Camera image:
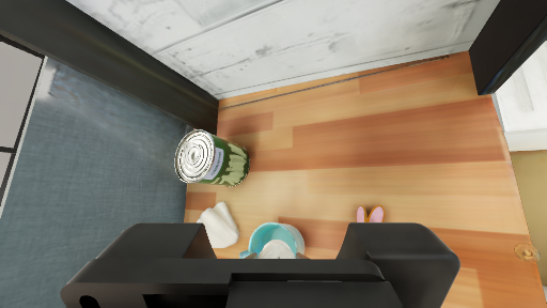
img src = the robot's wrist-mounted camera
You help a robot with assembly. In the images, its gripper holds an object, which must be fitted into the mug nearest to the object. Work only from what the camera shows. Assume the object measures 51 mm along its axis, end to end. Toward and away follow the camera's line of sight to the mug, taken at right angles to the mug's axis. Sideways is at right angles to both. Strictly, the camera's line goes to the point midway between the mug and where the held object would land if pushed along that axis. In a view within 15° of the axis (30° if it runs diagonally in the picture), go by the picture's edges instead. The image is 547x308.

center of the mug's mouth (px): (271, 251)
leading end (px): (276, 256)
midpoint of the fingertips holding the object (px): (275, 257)
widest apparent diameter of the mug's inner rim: 59 px
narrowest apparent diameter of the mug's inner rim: 46 px
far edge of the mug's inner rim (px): (251, 262)
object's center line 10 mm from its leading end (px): (276, 258)
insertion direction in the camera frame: [0.45, 0.20, 0.87]
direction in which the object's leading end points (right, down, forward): [0.02, 0.34, 0.94]
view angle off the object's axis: 8°
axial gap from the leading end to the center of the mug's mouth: 14.8 mm
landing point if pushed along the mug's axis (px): (283, 252)

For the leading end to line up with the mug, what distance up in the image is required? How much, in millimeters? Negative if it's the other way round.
5.6

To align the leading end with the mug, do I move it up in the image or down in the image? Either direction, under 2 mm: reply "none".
up

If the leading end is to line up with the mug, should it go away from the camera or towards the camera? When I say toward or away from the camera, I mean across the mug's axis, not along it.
away

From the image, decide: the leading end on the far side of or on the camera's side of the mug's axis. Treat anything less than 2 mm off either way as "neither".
camera's side

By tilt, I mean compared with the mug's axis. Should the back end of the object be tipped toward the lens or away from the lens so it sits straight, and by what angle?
Away from the lens, 26°
